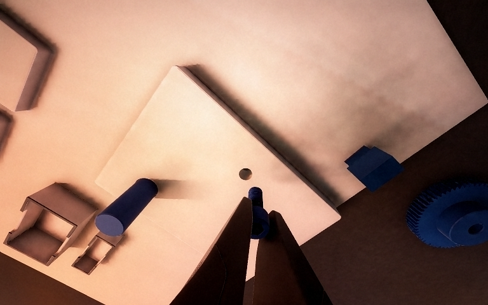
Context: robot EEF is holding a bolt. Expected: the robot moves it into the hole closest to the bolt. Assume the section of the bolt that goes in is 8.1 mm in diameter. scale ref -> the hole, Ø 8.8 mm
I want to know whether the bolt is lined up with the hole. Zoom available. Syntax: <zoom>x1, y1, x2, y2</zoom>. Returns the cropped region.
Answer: <zoom>200, 140, 300, 240</zoom>
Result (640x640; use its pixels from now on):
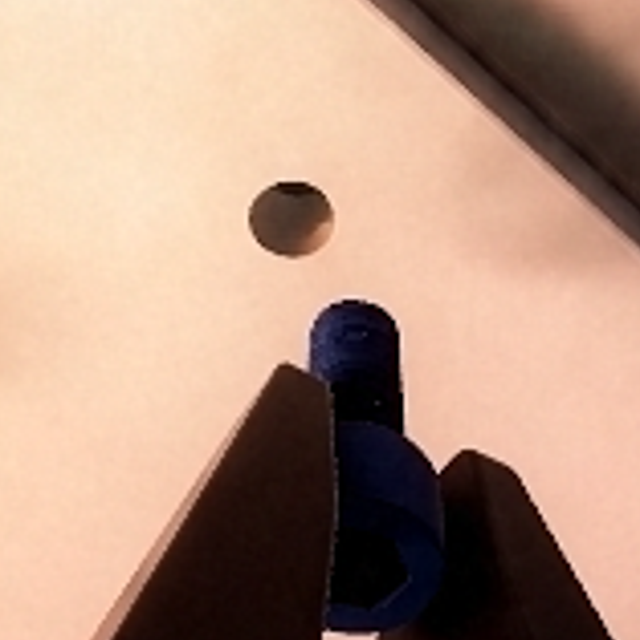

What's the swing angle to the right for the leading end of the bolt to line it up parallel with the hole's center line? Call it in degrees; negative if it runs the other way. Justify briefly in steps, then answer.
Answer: Leading end at (354, 333)
20 mm back along its center line: (354, 484)
If it were straight, that would be at (356, 486)
The difference has a component of 2.4 px to the left
At about 13.36 px/mm, that's 2.4 / 13.36 = 0.2 mm
Its rear end leans asin(0.2 / 20) = 1° that way, so its leading end points to the right
Answer: -1

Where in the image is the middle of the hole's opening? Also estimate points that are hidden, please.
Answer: (292, 220)

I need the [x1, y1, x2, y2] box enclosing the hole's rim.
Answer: [249, 182, 335, 257]

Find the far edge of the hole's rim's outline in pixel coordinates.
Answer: (291, 257)

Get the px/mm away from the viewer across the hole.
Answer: 8.3

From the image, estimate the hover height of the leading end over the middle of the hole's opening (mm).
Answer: 17.6

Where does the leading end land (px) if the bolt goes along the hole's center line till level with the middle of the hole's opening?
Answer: (352, 237)

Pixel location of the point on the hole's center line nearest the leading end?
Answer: (284, 314)

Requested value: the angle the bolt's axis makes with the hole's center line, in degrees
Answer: 1
